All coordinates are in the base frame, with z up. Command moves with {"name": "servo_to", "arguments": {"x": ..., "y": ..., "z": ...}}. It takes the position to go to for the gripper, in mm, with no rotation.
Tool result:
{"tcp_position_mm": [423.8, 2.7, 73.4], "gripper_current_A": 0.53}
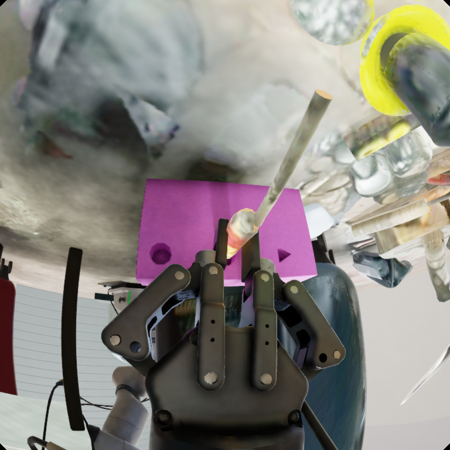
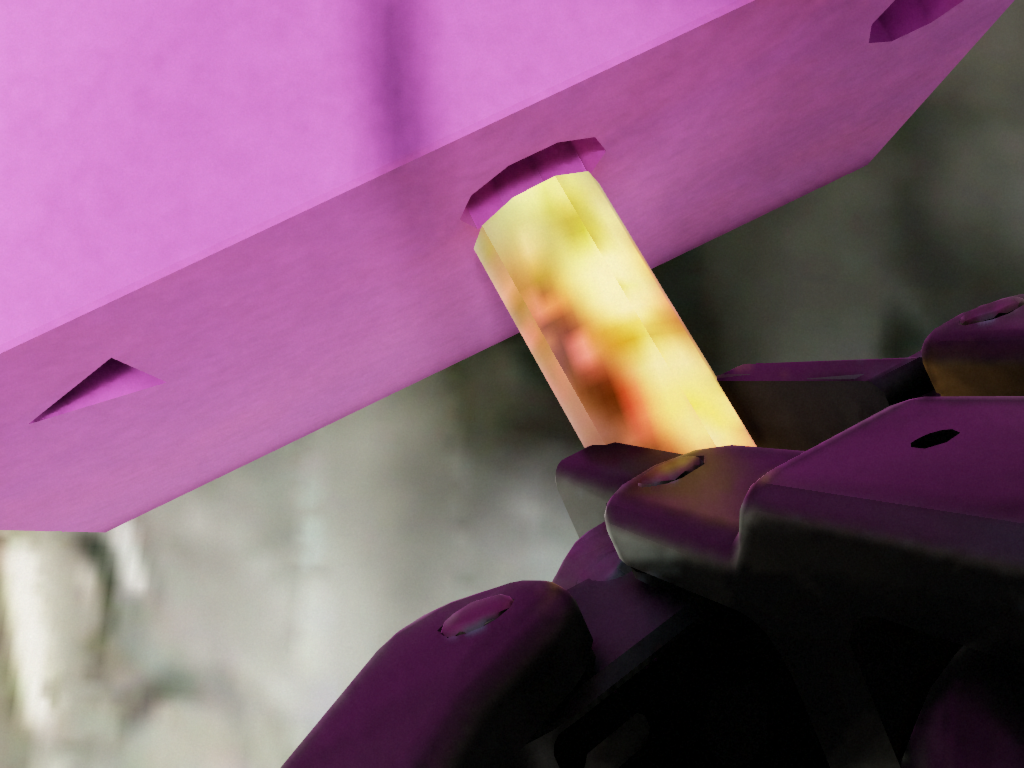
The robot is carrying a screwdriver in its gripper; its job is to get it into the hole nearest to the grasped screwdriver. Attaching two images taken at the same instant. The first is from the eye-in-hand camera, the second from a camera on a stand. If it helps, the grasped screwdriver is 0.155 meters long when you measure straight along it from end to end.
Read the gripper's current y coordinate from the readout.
2.7 mm

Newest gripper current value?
0.53 A
